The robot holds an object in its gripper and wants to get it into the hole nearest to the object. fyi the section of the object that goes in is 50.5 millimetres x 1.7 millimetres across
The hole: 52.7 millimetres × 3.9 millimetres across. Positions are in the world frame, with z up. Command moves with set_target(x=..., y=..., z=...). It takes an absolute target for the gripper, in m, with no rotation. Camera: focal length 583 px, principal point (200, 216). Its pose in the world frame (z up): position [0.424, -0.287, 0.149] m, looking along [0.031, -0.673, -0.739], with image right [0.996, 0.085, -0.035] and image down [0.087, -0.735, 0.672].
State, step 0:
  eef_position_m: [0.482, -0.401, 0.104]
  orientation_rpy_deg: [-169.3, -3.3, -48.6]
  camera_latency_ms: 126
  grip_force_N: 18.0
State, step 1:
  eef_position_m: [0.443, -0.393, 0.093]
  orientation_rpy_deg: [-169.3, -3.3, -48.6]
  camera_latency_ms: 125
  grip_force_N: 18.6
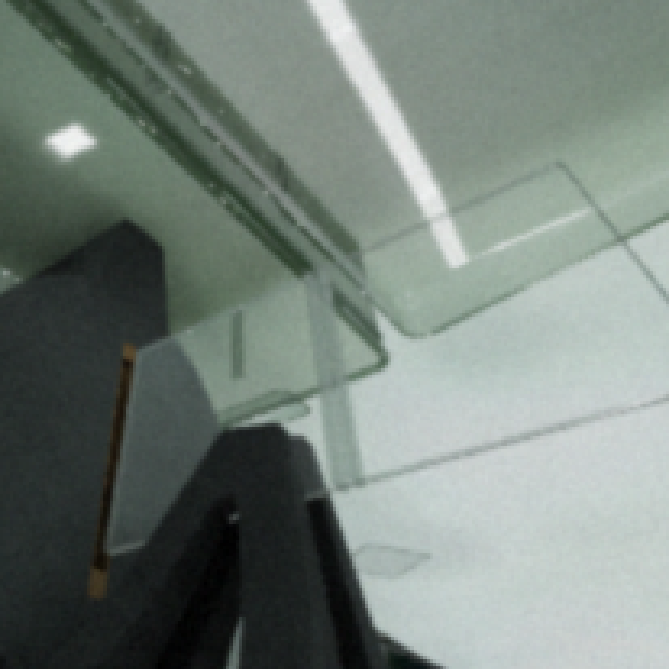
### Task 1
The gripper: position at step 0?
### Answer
[0.482, -0.401, 0.104]
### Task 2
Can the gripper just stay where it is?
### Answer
set_target(x=0.443, y=-0.393, z=0.093)
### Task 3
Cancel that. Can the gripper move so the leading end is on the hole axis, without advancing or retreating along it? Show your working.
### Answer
Now at [0.443, -0.393, 0.093]
Move by [0.004, -0.004, -0.002]
x: 0.443 + 0.004 = 0.447
y: -0.393 - 0.004 = -0.397
z: 0.093 - 0.002 = 0.091
Answer: set_target(x=0.447, y=-0.397, z=0.091)
